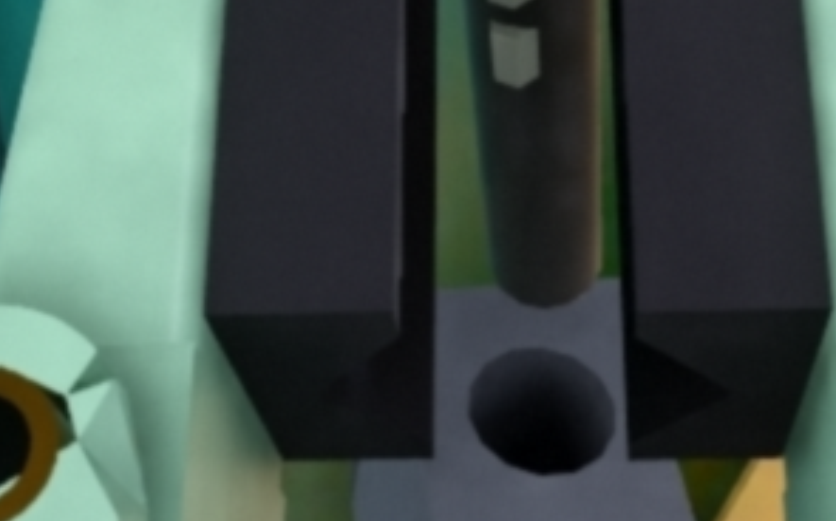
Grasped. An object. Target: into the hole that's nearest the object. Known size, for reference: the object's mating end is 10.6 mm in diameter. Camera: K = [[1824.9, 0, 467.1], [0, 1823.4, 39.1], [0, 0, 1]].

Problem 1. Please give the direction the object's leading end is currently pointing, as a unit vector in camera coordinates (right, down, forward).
[0.06, 0.62, 0.79]

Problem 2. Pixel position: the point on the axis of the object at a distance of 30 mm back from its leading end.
(535, 72)

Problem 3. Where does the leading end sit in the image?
(545, 266)

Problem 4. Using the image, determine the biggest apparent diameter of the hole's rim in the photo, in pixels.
150 px

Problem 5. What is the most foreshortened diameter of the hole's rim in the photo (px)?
123 px

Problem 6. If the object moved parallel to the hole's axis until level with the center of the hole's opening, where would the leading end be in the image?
(508, 407)

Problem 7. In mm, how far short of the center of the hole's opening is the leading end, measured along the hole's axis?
23 mm

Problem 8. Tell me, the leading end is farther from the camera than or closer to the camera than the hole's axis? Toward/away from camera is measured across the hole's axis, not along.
closer

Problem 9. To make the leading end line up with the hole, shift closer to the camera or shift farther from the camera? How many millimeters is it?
farther, 1 mm

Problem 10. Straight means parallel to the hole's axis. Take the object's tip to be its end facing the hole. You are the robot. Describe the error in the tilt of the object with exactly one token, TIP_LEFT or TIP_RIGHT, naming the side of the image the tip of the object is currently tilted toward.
TIP_RIGHT

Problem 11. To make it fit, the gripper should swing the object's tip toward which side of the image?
Left

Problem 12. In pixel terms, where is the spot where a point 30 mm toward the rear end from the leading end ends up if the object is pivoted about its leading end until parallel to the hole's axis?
(605, 39)

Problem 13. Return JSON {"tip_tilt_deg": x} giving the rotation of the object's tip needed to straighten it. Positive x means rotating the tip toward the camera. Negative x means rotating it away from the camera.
{"tip_tilt_deg": 10}

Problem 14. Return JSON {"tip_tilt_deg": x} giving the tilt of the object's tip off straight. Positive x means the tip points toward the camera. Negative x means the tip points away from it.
{"tip_tilt_deg": -10}

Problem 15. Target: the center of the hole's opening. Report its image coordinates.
(542, 409)
